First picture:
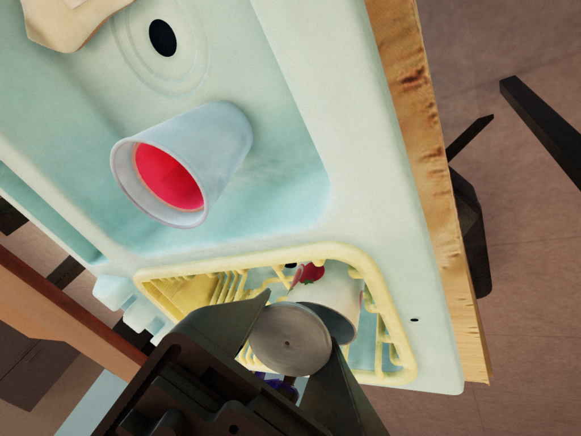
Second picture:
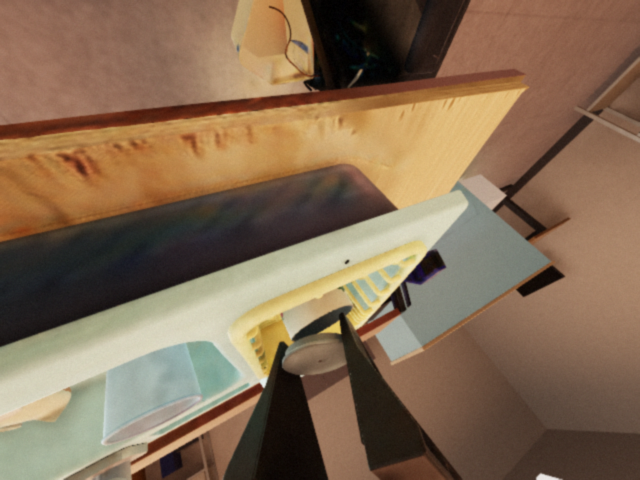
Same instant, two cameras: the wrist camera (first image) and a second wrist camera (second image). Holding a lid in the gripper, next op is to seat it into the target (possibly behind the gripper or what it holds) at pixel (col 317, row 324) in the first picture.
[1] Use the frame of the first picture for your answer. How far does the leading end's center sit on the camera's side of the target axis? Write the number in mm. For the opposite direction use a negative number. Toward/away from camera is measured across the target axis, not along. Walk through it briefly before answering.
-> The first picture: leading end at [290, 333], target at [317, 324]
The second picture: leading end at [318, 348], target at [323, 323]
Let g be the gap along the axis, d the offset away from the first picture's camera, and s the offset to the right in the first picture
s ≈ -13.1 mm
In the first picture it looks 8.6 mm out along the axis: 0.88 g + 0.48 d + 0.02 s = 8.6
In the second picture it looks -10.4 mm across the axis (right is positive): 0.66 d + 0.75 s = -10.4
Solving: g = 10.5 mm, d = -0.9 mm
So: +0.9

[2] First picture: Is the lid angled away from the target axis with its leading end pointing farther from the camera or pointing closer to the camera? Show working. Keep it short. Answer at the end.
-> Leading end at [290, 333]
10 mm back along its center line: [286, 346]
If it were straight, that would be at [285, 351]
The difference has a component of 3.2 px closer to the camera
At about 0.81 px/mm, that's 3.2 / 0.81 = 4.0 mm
Its tail end leans asin(4.0 / 10) = 24° that way, so its leading end points farther from the camera
So: farther

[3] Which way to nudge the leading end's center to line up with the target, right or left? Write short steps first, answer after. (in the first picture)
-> Leading end at [290, 333], target at [317, 324]
Gap along the axis ≈ 10.5 mm
Pushed straight in, it lands at [296, 316]
Its miss has a component of 22.9 px left
Scale that way ≈ 1.75 px/mm
Offset = 22.9 / 1.75 = 13.1 mm
So: right
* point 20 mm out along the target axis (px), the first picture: [309, 359]
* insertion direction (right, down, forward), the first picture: [0.29, -0.63, 0.72]
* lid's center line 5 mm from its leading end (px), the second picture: [319, 356]
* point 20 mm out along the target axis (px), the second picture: [339, 353]
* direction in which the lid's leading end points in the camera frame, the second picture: [-0.17, -0.66, 0.73]
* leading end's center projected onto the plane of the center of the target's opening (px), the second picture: [310, 333]
